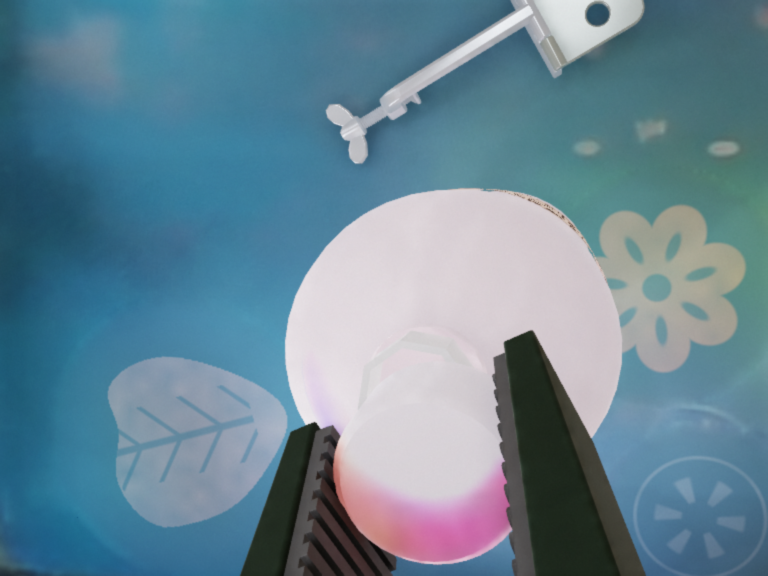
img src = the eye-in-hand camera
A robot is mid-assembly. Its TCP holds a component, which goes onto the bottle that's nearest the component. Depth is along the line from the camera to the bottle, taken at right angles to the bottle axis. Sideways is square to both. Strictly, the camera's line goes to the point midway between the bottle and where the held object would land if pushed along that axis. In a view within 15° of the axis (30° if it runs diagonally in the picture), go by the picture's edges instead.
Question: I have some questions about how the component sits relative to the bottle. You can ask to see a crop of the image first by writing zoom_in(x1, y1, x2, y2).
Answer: zoom_in(300, 246, 630, 576)
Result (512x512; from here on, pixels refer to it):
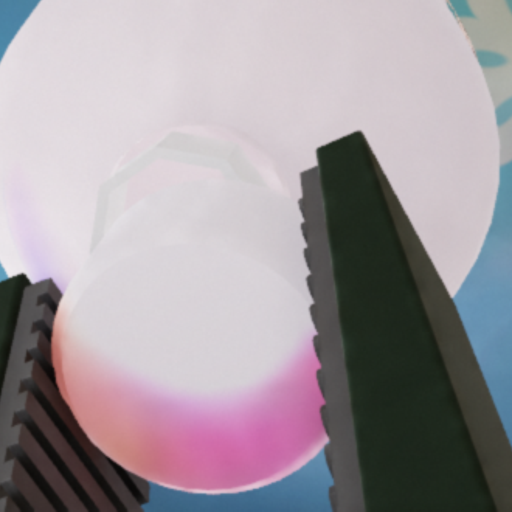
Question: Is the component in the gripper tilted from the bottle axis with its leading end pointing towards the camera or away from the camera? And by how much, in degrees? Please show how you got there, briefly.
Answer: If it were straight, the component would be seen about 18° from end-on
It's seen about 22° from end-on
Its back end leans 22 - 18 = 4° away from the camera, so its leading end points towards the camera
Final answer: Towards, 4 degrees
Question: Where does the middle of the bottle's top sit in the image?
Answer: x=177, y=236
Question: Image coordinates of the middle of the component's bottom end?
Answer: x=220, y=304
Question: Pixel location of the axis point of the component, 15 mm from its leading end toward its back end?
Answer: x=197, y=363
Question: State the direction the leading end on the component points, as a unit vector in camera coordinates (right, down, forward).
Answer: [0.21, -0.18, 0.96]
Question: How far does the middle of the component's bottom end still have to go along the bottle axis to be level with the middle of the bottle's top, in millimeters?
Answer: 24.9 mm
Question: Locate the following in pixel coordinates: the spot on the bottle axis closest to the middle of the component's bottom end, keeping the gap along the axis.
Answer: x=138, y=292
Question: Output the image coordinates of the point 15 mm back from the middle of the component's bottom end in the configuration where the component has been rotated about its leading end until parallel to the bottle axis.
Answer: x=199, y=351
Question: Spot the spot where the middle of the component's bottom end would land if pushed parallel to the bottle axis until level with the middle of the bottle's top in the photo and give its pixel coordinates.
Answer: x=247, y=245
